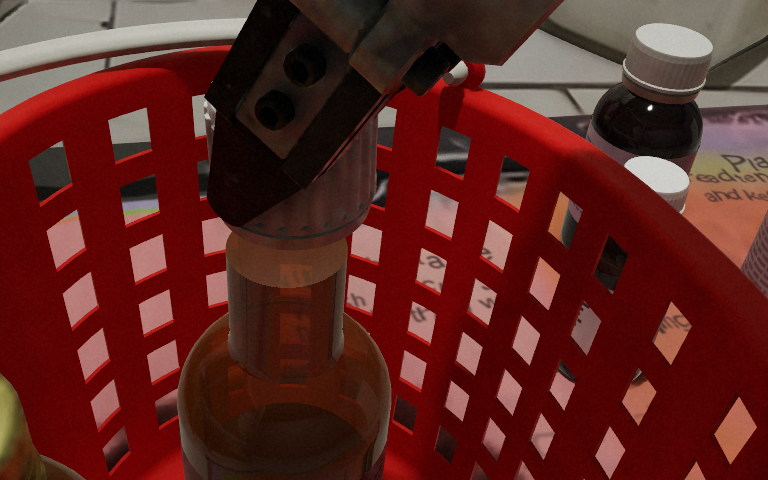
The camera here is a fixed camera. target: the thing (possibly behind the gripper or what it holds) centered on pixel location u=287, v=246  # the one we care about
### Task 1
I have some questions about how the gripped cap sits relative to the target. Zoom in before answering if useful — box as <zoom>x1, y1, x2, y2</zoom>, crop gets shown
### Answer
<zoom>210, 130, 430, 350</zoom>
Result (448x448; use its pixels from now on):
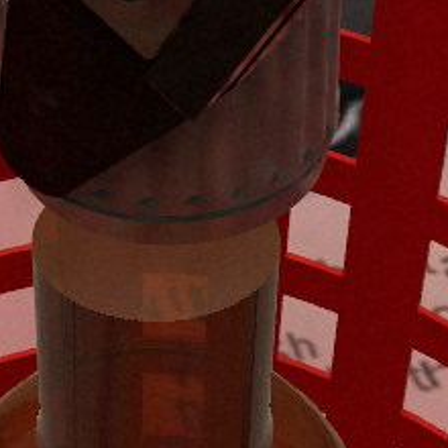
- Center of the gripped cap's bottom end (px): [172, 142]
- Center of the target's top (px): [157, 237]
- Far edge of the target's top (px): [158, 162]
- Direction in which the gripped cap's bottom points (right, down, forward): [-0.05, 0.74, 0.67]
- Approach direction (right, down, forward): [-0.08, 0.78, 0.63]
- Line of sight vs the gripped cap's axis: 51°
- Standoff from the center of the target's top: 6 mm
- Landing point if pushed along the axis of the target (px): [171, 187]
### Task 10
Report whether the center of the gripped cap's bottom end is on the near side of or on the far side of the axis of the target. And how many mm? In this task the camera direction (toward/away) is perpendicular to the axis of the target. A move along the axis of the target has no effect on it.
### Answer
Far side, 8 mm
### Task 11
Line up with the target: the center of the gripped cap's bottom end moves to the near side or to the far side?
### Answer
Near side
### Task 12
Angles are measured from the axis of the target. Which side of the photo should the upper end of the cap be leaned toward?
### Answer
The right.
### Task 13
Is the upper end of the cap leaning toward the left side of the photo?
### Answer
Yes
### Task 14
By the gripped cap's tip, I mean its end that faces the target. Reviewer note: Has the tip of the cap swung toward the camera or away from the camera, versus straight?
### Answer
The tip has swung 3° away from the camera.
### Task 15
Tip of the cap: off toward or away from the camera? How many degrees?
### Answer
Away, 3°
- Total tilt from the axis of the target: 4°
